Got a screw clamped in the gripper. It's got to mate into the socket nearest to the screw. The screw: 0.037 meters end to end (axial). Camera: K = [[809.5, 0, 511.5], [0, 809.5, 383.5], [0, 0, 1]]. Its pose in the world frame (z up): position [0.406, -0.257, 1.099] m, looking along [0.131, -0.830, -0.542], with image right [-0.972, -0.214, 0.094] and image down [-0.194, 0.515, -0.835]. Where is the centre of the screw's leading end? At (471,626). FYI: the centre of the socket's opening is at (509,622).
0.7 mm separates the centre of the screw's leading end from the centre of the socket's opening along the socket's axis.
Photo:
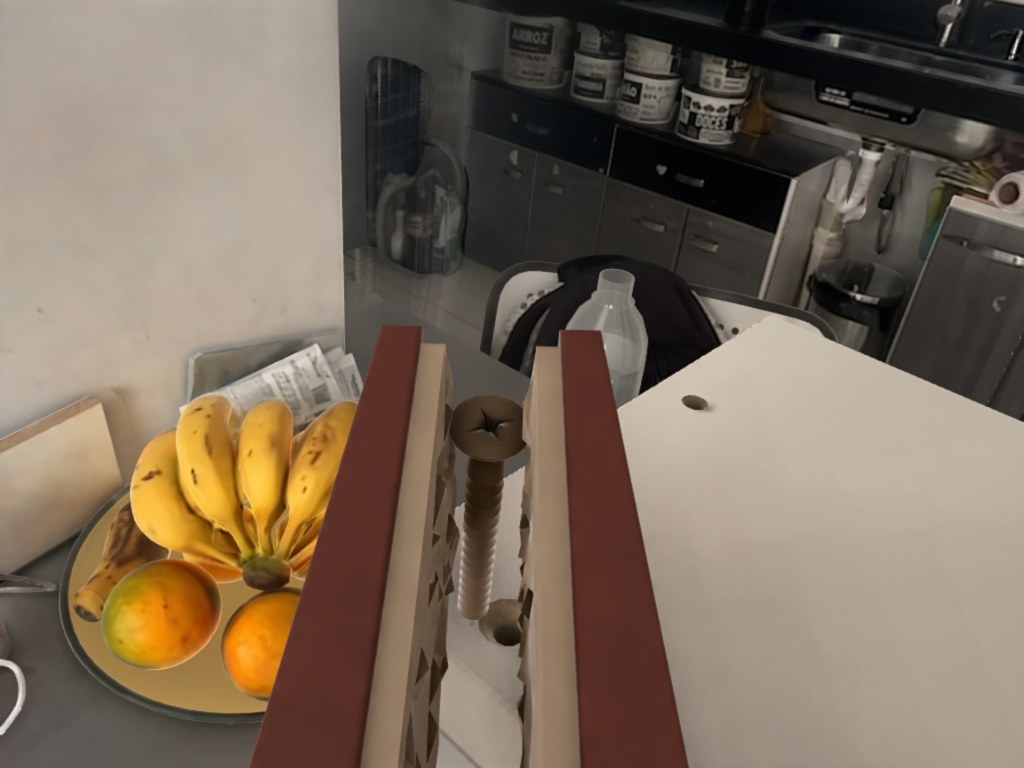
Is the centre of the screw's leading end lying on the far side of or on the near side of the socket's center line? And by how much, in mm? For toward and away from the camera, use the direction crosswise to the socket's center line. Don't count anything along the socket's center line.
2 mm to the near side
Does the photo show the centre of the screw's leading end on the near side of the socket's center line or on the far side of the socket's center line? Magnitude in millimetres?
2 mm to the near side
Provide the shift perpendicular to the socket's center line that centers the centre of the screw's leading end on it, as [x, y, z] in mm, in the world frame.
[-4.2, -2.4, 0.0]
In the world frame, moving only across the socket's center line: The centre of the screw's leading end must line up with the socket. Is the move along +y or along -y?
-y
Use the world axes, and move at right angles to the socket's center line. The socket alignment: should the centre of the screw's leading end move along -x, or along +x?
-x
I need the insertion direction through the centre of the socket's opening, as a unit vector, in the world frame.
[0.00, 0.00, -1.00]
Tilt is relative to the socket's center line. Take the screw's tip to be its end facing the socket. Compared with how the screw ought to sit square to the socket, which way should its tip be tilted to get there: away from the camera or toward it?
Toward it
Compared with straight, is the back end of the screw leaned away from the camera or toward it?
Toward the camera
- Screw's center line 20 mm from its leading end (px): (480,532)
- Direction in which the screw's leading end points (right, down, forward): [-0.08, 0.69, 0.72]
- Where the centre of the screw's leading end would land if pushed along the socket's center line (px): (470,630)
